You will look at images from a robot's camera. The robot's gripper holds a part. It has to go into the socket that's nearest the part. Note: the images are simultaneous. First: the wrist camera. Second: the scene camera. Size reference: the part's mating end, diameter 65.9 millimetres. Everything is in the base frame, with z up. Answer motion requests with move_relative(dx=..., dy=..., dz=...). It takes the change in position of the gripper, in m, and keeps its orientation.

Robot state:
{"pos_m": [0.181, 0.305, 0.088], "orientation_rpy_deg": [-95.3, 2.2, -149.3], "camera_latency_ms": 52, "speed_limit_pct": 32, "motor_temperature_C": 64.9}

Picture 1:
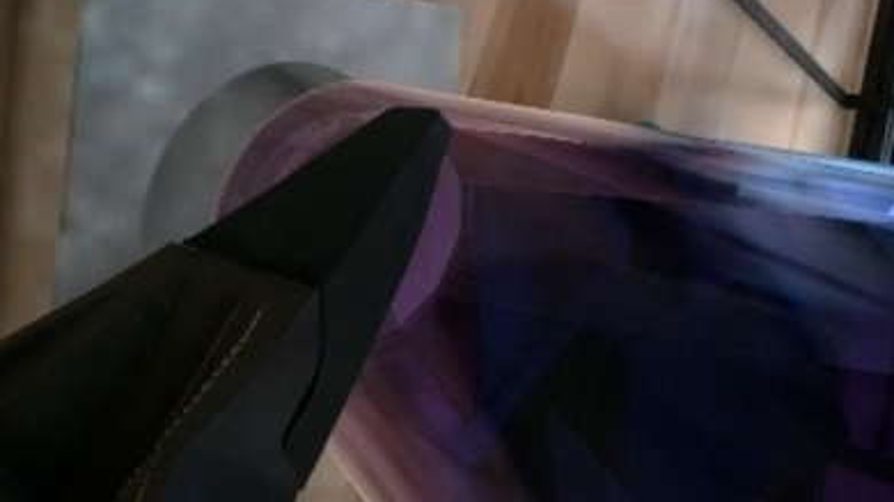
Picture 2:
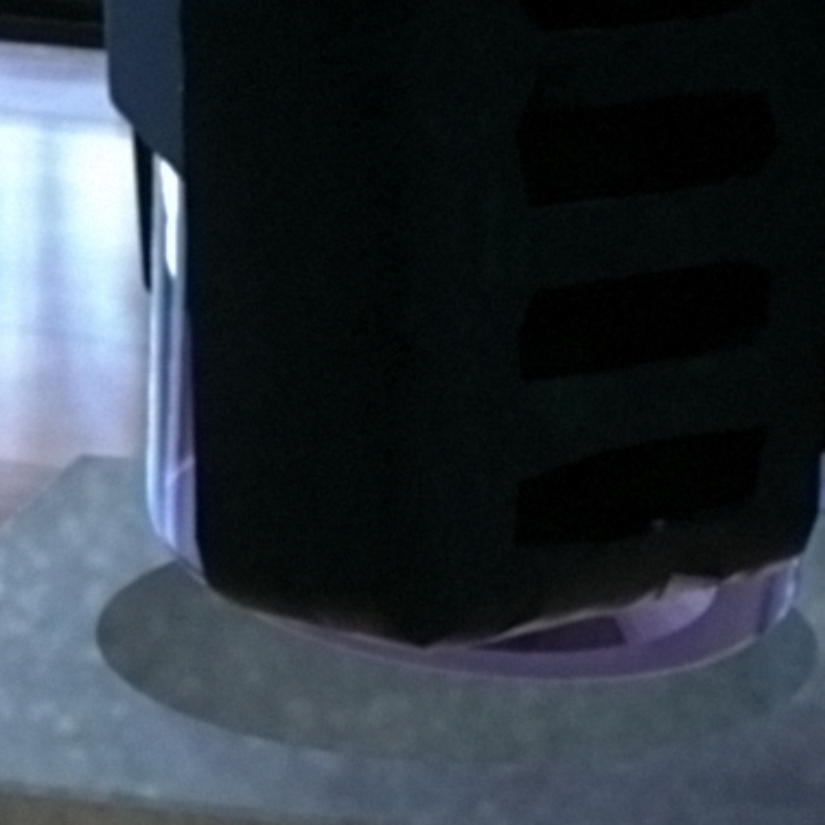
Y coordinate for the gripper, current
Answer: 0.305 m
